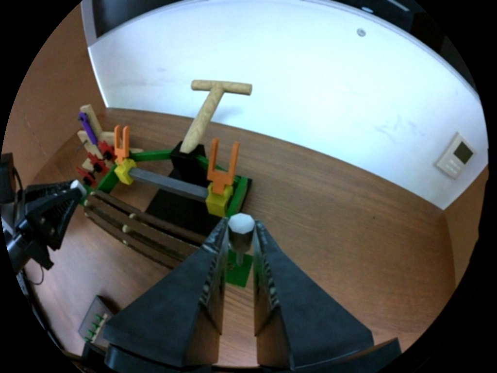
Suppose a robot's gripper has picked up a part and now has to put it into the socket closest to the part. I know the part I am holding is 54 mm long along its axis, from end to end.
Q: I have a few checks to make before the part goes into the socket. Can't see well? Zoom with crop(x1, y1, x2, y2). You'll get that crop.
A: crop(190, 200, 290, 300)
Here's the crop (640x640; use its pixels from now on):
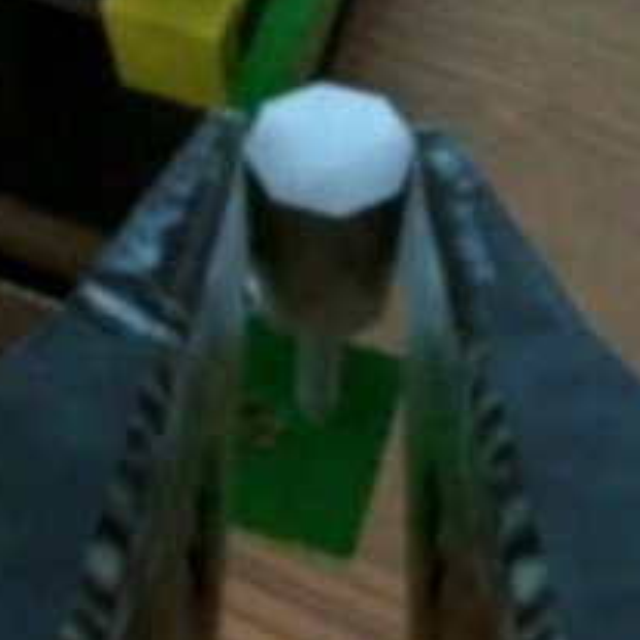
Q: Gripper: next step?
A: Tilt the part's back end 14 deg toward the bottom of the picture, pivoting on its bottom. Move the part 6.9 mm left. Then slide it straight in.
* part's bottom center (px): [315, 418]
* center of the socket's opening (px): [260, 422]
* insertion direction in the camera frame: [-0.05, 0.61, 0.79]
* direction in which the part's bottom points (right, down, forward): [-0.06, 0.79, 0.62]
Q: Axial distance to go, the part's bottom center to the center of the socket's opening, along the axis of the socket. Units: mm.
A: Hard to tell when looking along the axis: probably 0 to 11 mm. A side view would help.
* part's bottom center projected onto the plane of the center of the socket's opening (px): [315, 422]
